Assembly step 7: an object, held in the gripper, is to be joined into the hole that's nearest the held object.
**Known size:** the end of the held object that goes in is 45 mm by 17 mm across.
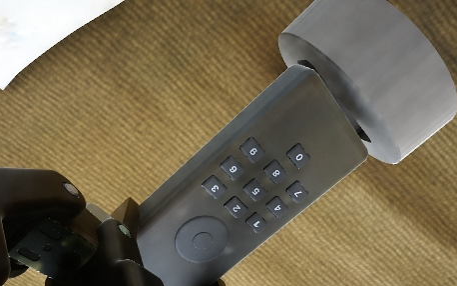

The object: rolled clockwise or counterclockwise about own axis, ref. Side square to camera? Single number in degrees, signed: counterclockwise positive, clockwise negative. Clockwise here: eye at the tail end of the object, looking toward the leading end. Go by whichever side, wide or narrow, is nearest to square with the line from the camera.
-32

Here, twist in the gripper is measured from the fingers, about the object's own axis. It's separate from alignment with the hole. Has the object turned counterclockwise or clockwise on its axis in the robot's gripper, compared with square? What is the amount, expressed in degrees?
12° clockwise

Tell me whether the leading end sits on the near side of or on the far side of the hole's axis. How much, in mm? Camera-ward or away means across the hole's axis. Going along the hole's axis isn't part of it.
26.0 mm to the near side

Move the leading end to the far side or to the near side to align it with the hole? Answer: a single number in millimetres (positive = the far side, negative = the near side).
26.0

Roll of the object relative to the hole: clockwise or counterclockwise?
clockwise

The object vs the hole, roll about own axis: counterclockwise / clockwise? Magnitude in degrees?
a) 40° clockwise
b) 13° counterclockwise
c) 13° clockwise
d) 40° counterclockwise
c

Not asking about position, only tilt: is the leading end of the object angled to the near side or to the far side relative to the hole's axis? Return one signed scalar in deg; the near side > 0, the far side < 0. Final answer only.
0

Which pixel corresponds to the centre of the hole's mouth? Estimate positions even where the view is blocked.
[334, 101]

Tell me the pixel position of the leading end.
[336, 108]

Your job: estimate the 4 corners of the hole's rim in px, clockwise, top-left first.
[295, 60], [308, 59], [374, 144], [355, 136]

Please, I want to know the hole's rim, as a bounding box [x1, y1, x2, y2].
[295, 59, 374, 144]

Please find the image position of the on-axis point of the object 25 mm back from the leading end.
[283, 154]

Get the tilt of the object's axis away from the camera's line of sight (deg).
78

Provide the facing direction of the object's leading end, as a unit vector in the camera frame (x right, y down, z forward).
[0.74, -0.65, -0.21]

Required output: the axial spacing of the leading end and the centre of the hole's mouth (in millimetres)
6.8

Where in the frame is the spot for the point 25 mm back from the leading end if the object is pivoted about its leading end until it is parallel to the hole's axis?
[283, 155]

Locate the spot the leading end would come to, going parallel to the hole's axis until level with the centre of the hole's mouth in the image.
[351, 95]

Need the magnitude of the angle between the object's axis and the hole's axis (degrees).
1
